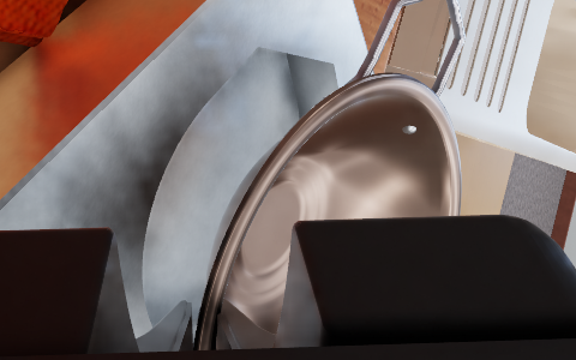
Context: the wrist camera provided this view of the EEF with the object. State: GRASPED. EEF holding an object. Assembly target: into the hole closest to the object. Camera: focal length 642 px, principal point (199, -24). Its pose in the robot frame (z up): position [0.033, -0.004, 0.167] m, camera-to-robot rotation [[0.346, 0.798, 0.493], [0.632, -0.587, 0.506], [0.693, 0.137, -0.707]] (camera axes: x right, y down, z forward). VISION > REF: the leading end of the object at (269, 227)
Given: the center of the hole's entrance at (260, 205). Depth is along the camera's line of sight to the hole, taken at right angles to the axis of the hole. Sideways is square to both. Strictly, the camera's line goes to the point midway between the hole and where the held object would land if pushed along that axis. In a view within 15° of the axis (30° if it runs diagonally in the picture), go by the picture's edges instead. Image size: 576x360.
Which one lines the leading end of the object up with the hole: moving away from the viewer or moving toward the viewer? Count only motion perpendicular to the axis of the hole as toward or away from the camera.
toward
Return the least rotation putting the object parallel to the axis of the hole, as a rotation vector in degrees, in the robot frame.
[-3, 3, 0]
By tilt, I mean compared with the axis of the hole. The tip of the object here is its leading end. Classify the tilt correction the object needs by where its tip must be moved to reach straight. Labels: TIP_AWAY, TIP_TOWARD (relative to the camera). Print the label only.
TIP_TOWARD
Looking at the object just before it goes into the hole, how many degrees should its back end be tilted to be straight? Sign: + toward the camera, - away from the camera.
-4°
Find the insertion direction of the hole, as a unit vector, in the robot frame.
[0.00, 0.00, -1.00]
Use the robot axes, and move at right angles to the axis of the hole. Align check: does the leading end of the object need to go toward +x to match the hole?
no
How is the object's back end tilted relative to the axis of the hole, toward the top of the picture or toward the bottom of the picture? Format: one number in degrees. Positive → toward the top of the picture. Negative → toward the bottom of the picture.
-1
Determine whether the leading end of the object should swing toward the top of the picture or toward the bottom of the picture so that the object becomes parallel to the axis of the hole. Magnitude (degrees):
1 degree down
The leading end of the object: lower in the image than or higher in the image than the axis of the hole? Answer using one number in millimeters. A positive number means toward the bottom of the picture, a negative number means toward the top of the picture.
+4.2
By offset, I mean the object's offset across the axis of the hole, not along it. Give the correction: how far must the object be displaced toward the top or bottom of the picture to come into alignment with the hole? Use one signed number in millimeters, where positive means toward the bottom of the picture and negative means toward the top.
-4.2 mm
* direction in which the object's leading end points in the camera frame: [-0.64, -0.12, 0.75]
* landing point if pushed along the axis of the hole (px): (260, 222)
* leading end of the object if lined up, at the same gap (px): (269, 209)
